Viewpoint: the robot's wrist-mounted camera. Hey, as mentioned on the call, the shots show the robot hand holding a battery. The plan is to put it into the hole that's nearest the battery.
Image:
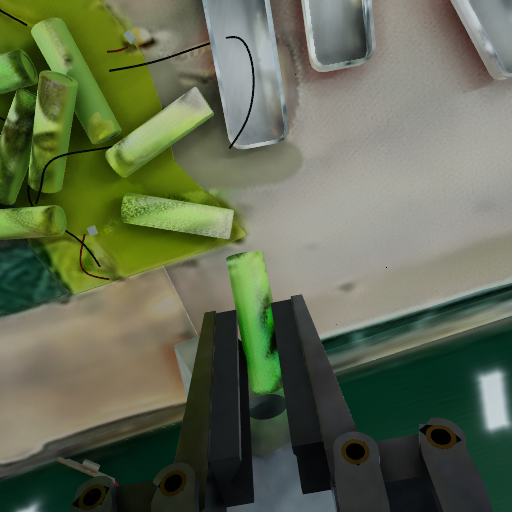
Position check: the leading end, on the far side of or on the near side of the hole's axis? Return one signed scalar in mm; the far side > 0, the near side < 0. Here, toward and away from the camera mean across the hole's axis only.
4.2
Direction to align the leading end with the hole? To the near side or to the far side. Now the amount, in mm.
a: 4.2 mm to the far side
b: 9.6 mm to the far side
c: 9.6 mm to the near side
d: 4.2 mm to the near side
d
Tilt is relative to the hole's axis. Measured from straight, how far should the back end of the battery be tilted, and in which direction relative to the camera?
19°, toward the camera
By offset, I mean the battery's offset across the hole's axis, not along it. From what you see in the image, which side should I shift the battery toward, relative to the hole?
The left
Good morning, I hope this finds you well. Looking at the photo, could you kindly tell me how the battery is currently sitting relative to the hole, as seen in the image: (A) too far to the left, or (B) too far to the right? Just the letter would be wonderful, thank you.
B
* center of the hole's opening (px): (266, 406)
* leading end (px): (270, 389)
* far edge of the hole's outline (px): (264, 394)
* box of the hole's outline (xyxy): [246, 394, 286, 419]
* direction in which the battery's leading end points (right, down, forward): [0.19, 0.98, -0.07]
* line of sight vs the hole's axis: 56°
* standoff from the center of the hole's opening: 4.0 mm
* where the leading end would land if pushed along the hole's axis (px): (272, 398)
